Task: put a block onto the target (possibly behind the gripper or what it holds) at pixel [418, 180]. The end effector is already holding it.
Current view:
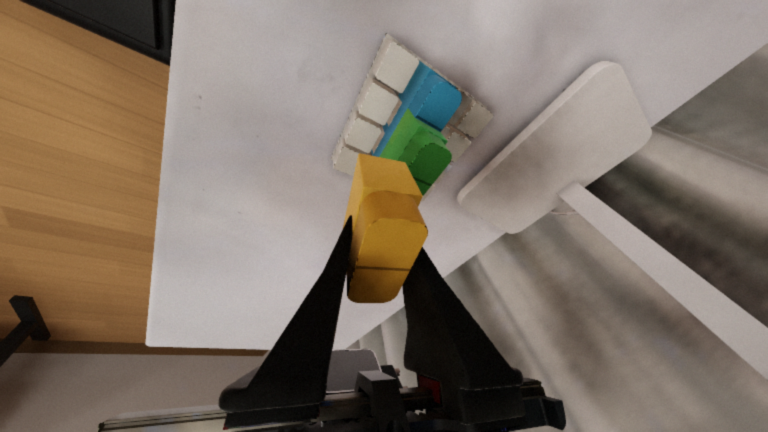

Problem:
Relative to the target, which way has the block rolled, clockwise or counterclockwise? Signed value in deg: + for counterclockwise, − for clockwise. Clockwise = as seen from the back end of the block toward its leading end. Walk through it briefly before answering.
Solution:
Across its leading end, its midline runs from (349, 197) to (391, 203)
Matched to the target, that would run from (350, 192) to (389, 207)
So it's rolled about 14° counterclockwise
Answer: 14
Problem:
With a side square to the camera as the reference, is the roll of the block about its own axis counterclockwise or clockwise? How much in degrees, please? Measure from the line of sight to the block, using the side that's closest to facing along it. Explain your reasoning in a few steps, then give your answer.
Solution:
Across its leading end, its midline runs from (349, 197) to (391, 203)
Square to the camera, that would run from (349, 204) to (392, 196)
So it's rolled about 22° clockwise
Answer: 22 degrees clockwise
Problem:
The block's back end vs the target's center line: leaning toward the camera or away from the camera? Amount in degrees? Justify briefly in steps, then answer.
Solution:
If it were straight, the block would be seen about 40° from end-on
It's seen about 35° from end-on
Its back end leans 40 - 35 = 5° toward the camera, so its leading end points away from the camera
Answer: 5 degrees toward
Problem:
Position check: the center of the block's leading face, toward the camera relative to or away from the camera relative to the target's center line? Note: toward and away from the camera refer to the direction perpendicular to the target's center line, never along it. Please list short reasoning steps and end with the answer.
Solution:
Leading end at (371, 200), target at (418, 180)
Gap along the axis ≈ 22.9 mm
Pushed straight on, it lands at (367, 180)
Its miss has a component of 15.8 px toward the camera
Scale that way ≈ 1.07 px/mm
Offset = 15.8 / 1.07 = 14.8 mm
Answer: Toward
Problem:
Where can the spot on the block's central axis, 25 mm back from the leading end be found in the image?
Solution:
(375, 224)
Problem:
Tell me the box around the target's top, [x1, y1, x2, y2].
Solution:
[389, 143, 451, 209]
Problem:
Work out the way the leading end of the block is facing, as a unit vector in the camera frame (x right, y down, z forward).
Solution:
[-0.15, -0.62, 0.77]
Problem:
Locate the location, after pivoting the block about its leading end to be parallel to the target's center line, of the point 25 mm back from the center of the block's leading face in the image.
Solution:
(376, 227)
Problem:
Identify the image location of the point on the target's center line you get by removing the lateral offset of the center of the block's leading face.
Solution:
(427, 198)
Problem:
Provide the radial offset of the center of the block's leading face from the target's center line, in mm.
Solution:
39.6
